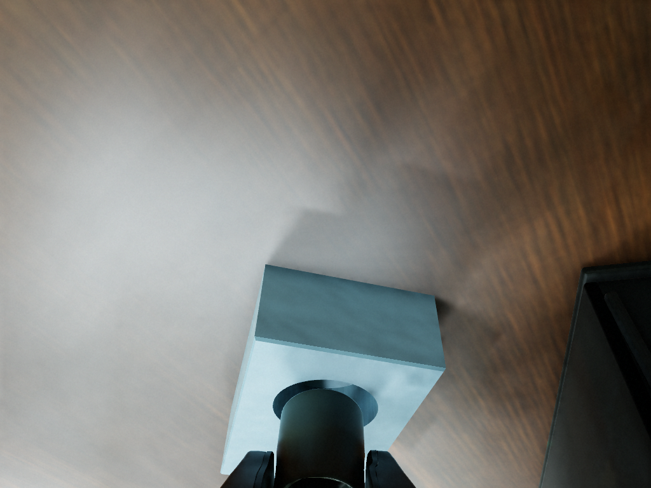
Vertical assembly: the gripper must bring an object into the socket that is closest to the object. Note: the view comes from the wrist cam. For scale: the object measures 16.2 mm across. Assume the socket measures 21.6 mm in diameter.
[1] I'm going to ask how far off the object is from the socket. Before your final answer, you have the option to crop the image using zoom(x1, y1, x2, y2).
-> zoom(180, 268, 400, 488)
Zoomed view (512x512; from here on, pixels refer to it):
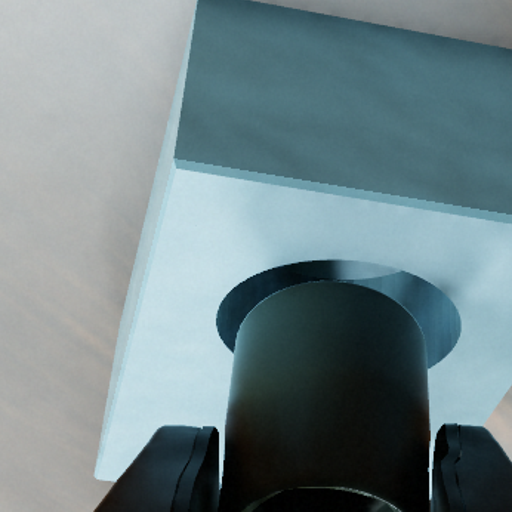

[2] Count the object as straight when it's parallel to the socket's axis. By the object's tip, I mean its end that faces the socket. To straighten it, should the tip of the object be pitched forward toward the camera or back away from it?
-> The tip should be pitched forward toward the camera.

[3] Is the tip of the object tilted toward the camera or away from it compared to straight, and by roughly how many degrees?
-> Away from the camera, 15°

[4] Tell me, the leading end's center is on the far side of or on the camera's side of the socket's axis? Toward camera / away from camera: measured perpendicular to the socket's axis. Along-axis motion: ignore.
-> camera's side

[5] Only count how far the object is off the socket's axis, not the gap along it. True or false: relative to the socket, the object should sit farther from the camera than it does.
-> True

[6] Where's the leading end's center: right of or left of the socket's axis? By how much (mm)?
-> left, 0.6 mm

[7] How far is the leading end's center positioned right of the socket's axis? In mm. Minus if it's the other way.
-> -0.6
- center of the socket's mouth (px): [338, 327]
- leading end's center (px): [330, 348]
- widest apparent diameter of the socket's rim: 245 px
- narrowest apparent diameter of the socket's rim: 127 px
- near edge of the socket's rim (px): [340, 259]
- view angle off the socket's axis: 61°
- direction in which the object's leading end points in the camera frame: [0.02, -0.47, 0.88]
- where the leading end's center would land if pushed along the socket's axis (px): [332, 312]
